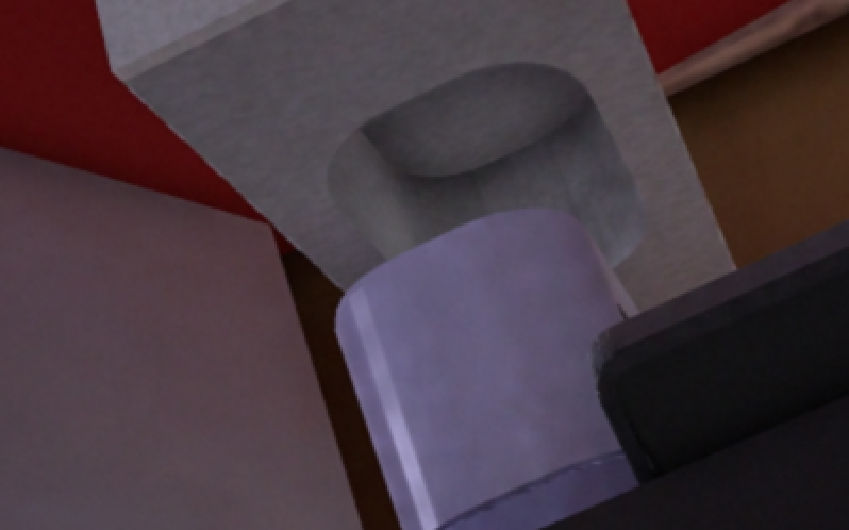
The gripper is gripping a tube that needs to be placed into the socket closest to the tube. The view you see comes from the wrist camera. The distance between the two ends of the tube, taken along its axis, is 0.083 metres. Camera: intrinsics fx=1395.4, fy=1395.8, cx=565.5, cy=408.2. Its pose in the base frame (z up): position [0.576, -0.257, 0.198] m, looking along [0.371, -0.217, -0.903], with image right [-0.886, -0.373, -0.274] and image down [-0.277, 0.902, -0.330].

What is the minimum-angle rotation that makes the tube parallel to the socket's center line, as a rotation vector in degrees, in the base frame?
[3, 3, -1]
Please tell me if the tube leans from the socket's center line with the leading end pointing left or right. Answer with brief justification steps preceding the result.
Leading end at (499, 318)
10 mm back along its center line: (539, 423)
If it were straight, that would be at (534, 421)
The difference has a component of 4.0 px right
At about 12.32 px/mm, that's 4.0 / 12.32 = 0.3 mm
Its rear end leans asin(0.3 / 10) = 2° that way, so its leading end points left
So: Left
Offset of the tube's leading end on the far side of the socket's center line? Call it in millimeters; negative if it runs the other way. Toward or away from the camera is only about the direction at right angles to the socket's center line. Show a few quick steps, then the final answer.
Leading end at (499, 318), socket at (502, 207)
Gap along the axis ≈ 10.5 mm
Pushed straight in, it lands at (464, 217)
Its miss has a component of 3.1 px towards the camera
Scale that way ≈ 6.28 px/mm
Offset = 3.1 / 6.28 = 0.5 mm
So: -0.5
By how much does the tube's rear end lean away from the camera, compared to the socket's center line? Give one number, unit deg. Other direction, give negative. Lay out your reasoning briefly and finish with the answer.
Leading end at (499, 318)
10 mm back along its center line: (539, 423)
If it were straight, that would be at (534, 421)
The difference has a component of 3.5 px away from the camera
At about 5.0 px/mm, that's 3.5 / 5.0 = 0.7 mm
Its rear end leans asin(0.7 / 10) = 4° that way, so its leading end points towards the camera
So: 4
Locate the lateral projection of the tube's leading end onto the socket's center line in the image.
(537, 307)
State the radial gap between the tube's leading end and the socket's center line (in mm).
3.4
